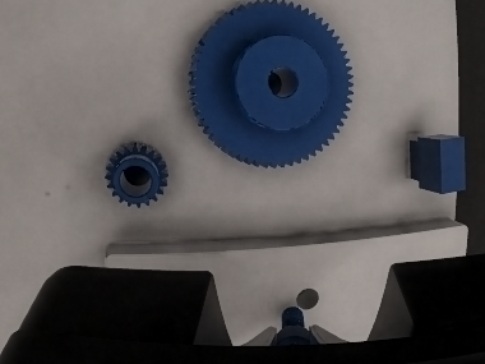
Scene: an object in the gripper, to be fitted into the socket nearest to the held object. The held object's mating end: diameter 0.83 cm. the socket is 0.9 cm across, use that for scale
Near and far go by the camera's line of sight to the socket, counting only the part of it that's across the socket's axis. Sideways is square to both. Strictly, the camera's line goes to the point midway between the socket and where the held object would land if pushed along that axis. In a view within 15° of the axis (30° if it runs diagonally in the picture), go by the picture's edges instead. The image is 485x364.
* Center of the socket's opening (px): (307, 299)
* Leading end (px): (292, 315)
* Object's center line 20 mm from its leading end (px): (293, 340)
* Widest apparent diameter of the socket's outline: 23 px
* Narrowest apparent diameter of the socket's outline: 19 px
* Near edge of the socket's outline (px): (301, 291)
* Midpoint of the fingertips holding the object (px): (291, 335)
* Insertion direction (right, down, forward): [-0.21, 0.00, 0.98]
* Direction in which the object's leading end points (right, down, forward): [0.06, 0.00, 1.00]
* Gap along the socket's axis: 3 mm
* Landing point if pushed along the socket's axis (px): (289, 311)
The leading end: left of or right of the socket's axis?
Left
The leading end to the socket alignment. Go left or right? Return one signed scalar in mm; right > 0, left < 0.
9
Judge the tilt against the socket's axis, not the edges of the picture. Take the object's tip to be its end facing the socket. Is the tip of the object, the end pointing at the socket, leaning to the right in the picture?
Yes
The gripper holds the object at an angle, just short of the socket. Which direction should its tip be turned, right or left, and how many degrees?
Left, 13 degrees
